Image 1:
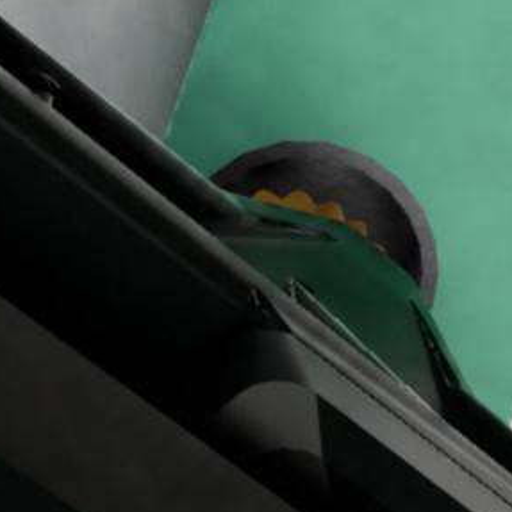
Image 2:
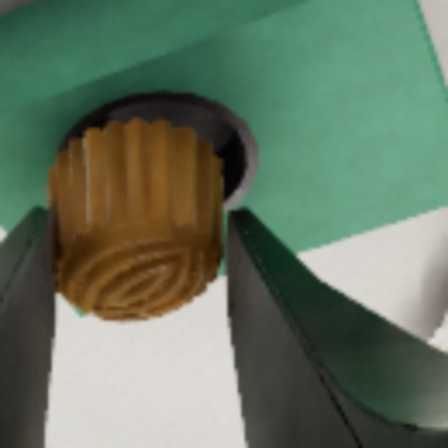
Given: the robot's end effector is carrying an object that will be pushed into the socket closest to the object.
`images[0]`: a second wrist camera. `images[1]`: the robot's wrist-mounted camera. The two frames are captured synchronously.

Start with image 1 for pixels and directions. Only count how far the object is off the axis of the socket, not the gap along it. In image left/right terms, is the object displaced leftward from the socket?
Yes
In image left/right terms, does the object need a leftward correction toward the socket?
No
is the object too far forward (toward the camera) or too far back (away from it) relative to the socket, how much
too far back, 2.7 mm
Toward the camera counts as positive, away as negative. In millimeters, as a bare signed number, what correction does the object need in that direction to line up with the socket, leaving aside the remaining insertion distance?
2.7
